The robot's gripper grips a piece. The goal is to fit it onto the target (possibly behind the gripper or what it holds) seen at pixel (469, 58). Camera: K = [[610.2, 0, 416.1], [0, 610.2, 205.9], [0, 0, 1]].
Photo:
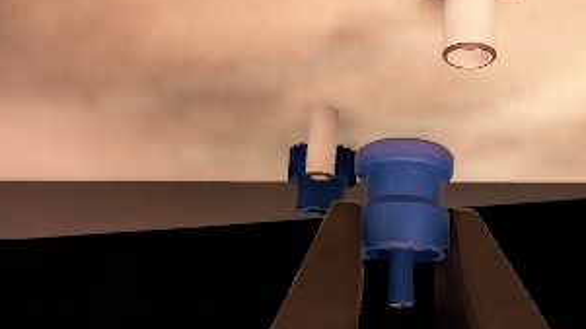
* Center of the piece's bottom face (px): (405, 155)
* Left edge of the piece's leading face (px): (355, 154)
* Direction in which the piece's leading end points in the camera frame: [0.02, -0.96, 0.27]
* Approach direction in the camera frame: [0.04, -0.98, 0.21]
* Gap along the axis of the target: 17 mm
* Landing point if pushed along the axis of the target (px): (409, 50)
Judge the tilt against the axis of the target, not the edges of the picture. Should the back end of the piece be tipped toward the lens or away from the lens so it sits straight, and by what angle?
Away from the lens, 3°
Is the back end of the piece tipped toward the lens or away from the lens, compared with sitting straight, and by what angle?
Toward the lens, 3°
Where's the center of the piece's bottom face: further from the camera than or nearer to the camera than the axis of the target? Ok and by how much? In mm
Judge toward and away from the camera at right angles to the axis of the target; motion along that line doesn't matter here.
2 mm nearer
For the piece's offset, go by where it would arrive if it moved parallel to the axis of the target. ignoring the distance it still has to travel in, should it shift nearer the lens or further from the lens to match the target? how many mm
further from the lens, 2 mm
